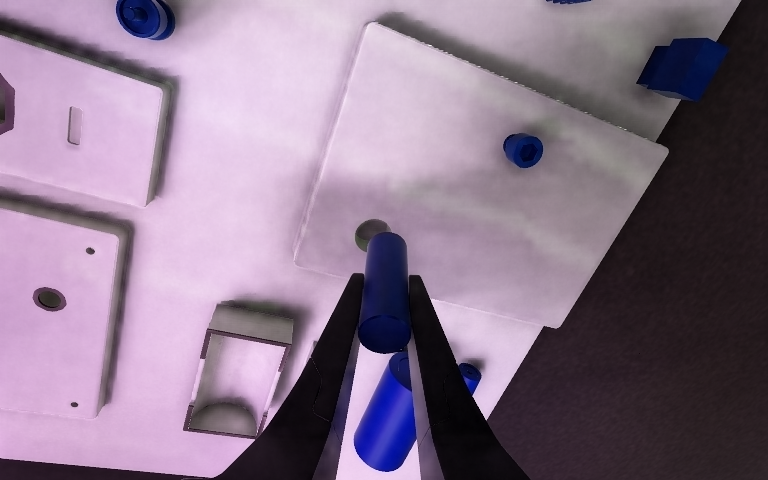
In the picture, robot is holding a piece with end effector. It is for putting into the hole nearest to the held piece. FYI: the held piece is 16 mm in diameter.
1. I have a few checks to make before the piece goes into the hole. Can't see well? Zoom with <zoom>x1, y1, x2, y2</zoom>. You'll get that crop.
<zoom>310, 170, 490, 350</zoom>
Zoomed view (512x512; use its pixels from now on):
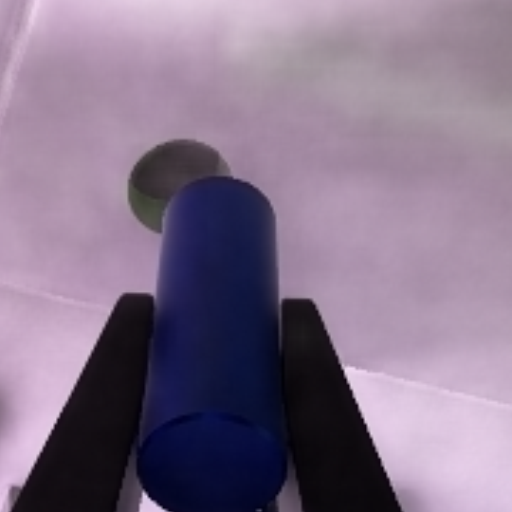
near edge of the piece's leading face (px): [204, 175]
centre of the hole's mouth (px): [180, 189]
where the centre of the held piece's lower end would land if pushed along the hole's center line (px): [198, 163]
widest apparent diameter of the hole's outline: 105 px
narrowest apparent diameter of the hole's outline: 94 px
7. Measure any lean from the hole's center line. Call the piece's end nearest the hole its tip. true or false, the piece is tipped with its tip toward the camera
true
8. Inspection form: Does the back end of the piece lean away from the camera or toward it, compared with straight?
The back end leans 3° away from the camera.
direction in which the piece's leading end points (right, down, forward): [0.02, -0.52, 0.85]
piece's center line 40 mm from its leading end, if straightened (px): [275, 381]
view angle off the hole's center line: 26°
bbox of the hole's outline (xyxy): [128, 140, 232, 236]
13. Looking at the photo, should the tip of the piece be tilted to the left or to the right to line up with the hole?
To the left.
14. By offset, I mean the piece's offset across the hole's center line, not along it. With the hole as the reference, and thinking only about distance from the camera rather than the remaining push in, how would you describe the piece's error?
Closer to the camera than the target
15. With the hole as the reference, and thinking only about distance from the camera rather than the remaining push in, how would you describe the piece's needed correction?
Further from the camera
